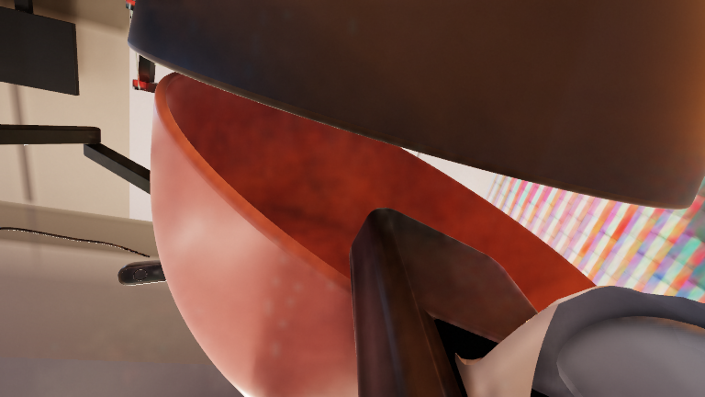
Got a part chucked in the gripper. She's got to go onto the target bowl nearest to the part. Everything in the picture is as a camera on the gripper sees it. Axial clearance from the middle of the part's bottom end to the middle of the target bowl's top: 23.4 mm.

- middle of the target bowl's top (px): (398, 108)
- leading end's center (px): (411, 180)
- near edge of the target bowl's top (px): (354, 135)
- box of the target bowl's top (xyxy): [126, 42, 686, 212]
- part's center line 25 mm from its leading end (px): (379, 232)
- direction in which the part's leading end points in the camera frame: [0.47, -0.82, -0.32]
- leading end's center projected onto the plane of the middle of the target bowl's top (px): (433, 120)

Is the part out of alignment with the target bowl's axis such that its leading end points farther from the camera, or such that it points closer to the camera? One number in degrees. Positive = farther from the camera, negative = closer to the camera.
+4

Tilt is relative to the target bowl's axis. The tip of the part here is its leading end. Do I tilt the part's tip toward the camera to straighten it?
Yes.

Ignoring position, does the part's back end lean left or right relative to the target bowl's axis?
left

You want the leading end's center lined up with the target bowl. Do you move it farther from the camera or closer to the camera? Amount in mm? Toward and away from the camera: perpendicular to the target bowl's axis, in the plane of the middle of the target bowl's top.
Can't tell exactly from this view: somewhere between 1 mm farther and 22 mm farther. A closer look or another angle would help.
